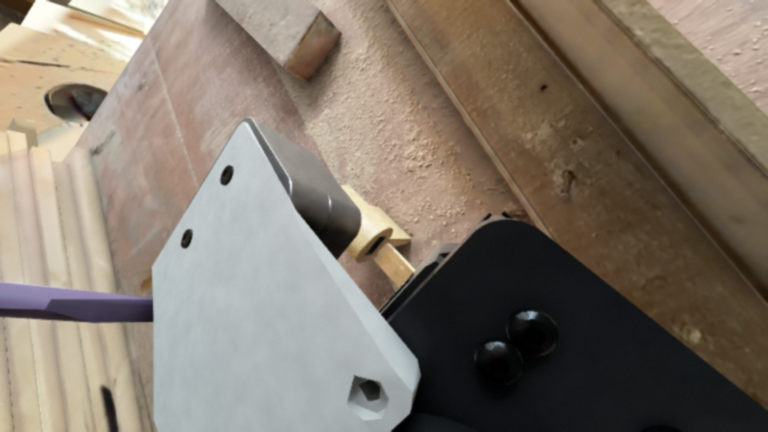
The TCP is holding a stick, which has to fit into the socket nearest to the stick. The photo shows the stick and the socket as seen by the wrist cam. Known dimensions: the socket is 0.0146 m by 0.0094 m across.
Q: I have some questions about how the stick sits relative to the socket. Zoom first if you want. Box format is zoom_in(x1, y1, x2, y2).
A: zoom_in(330, 200, 430, 300)
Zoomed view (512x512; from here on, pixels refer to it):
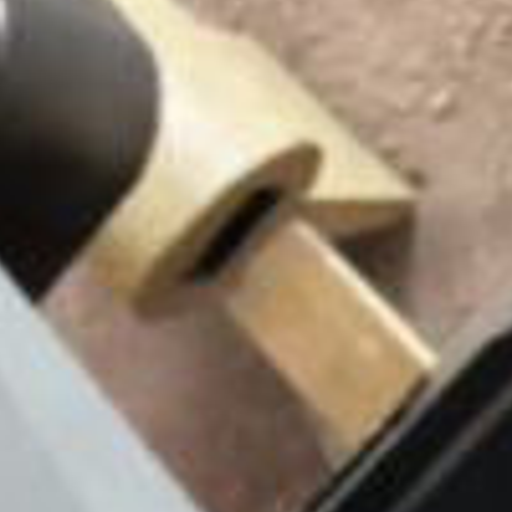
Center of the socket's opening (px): [232, 235]
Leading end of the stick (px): [259, 258]
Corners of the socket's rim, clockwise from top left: [254, 188], [289, 186], [212, 278], [174, 285]
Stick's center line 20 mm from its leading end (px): [386, 391]
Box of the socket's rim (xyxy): [174, 186, 289, 285]
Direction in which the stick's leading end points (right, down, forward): [-0.67, -0.66, 0.34]
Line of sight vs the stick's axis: 75°
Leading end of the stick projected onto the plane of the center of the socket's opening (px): [231, 230]

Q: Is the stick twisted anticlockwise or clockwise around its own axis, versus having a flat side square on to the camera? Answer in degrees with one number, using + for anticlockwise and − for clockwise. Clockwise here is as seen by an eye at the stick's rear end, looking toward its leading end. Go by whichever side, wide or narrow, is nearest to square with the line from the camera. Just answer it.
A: 12
